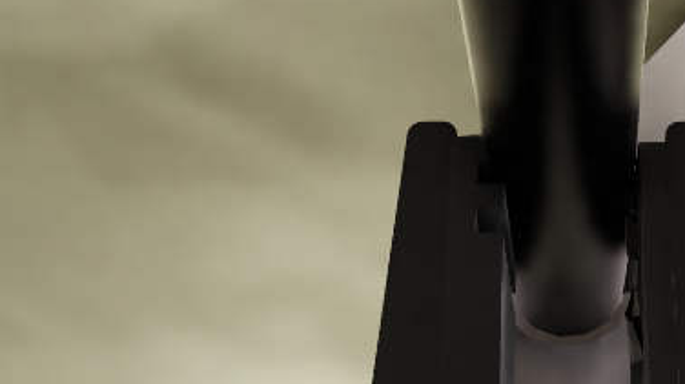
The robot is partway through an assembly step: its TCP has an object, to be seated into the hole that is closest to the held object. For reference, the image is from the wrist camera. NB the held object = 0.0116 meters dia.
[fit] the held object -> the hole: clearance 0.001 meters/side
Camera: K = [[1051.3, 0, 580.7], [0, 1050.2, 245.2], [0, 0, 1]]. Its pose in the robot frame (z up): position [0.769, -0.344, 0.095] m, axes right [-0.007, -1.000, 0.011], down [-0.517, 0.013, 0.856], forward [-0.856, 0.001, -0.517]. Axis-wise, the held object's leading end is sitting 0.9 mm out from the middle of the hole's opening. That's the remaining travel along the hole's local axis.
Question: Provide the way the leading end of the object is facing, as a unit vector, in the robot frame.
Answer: [-0.99, 0.00, -0.11]
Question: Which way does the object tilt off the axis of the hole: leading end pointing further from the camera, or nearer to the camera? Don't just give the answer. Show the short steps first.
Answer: Leading end at (567, 281)
30 mm back along its center line: (560, 120)
If it were straight, that would be at (566, 84)
The difference has a component of 34.3 px nearer to the camera
At about 10.68 px/mm, that's 34.3 / 10.68 = 3.2 mm
Its tail end leans asin(3.2 / 30) = 6° that way, so its leading end points further from the camera
So: further
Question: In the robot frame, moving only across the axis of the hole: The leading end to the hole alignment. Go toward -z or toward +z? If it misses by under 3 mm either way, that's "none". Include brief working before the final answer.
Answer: Move to the right ≈ 0.0 mm, along [-0.02, -1.00, 0.00]
Move further from the camera ≈ 0.1 mm, along [0.00, 0.00, -1.00]
z: 0.0 × 0.0 + 0.1 × -1.0 = -0.1 mm
So: none
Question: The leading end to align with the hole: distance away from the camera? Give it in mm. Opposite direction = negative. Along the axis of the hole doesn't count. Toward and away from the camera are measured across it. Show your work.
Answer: Leading end at (567, 281), hole at (567, 285)
Gap along the axis ≈ 0.9 mm
Pushed straight in, it lands at (567, 286)
Its miss has a component of 1.2 px nearer to the camera
Scale that way ≈ 8.8 px/mm
Offset = 1.2 / 8.8 = 0.1 mm
So: 0.1
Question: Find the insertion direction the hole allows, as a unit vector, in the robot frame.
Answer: [-1.00, 0.02, 0.00]
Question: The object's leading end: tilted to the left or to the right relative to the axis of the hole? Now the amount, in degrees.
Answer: right, 1°
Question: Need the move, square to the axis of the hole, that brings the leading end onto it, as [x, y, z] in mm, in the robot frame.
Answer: [0.0, 0.0, -0.1]
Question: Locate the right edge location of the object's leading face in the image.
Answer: (626, 281)
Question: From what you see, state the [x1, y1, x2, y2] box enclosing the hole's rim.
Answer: [500, 227, 634, 346]
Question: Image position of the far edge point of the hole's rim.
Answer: (566, 227)
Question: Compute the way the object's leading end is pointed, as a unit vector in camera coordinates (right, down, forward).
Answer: [0.01, 0.42, 0.91]
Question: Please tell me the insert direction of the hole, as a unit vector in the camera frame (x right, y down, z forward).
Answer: [-0.01, 0.52, 0.86]
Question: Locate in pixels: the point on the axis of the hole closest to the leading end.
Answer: (567, 280)
